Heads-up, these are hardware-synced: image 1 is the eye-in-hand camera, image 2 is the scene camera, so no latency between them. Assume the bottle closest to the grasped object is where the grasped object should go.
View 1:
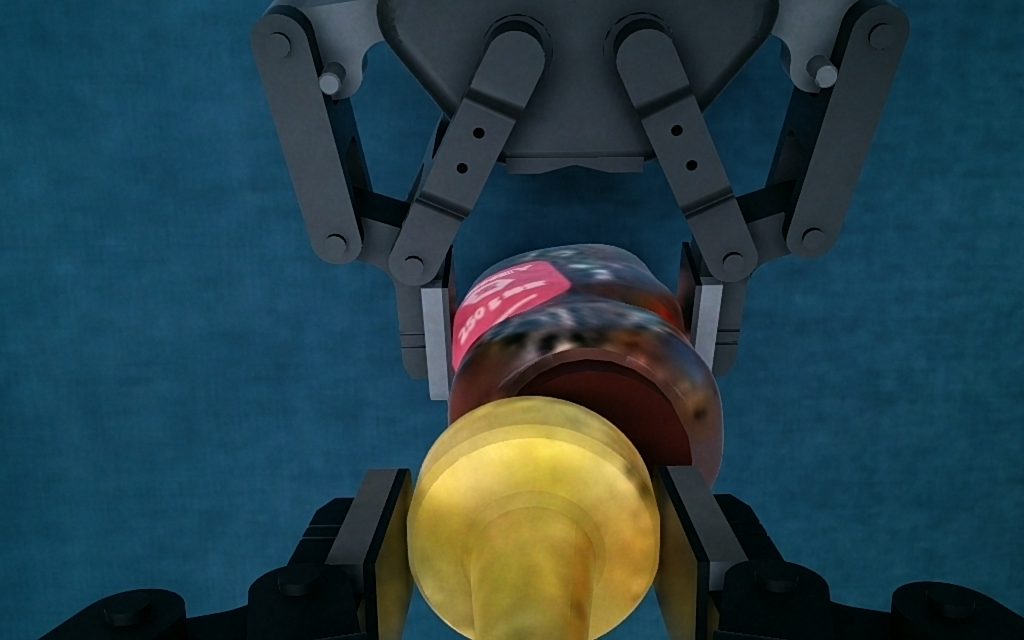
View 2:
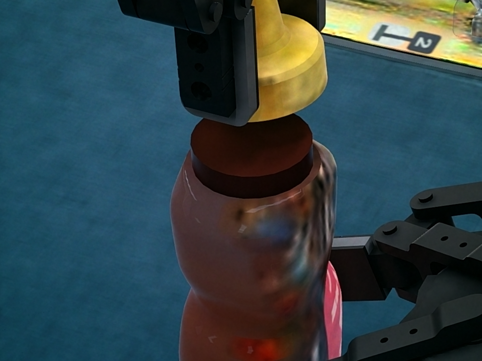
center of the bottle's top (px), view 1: [593, 466]
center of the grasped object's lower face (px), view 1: [532, 505]
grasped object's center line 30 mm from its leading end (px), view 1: [533, 602]
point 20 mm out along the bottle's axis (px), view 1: [604, 509]
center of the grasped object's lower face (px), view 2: [257, 85]
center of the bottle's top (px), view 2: [251, 138]
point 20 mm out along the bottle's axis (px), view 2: [248, 83]
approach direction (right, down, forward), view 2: [0.04, 0.78, 0.62]
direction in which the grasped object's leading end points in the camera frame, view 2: [0.09, 0.81, 0.59]
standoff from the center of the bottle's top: 11.0 mm
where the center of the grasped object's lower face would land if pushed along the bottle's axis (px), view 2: [259, 115]
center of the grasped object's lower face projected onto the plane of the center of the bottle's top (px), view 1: [531, 482]
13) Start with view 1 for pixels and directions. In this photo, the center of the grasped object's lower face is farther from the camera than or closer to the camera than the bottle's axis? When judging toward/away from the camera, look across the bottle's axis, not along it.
farther
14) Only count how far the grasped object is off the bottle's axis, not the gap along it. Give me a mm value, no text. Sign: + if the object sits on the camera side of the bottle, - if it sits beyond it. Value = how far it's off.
-1.3
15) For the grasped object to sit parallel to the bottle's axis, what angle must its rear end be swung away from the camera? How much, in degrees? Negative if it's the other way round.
-3.5
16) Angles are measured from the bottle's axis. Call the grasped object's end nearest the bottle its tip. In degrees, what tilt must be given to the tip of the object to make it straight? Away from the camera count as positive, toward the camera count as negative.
+3.5°
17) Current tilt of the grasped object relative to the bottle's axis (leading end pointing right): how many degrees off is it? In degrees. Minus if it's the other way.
1.7
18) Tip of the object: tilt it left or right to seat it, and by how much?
Left by 1.7°
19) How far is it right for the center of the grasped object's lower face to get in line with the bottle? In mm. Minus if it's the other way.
11.9
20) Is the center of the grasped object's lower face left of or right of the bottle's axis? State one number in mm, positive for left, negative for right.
11.9
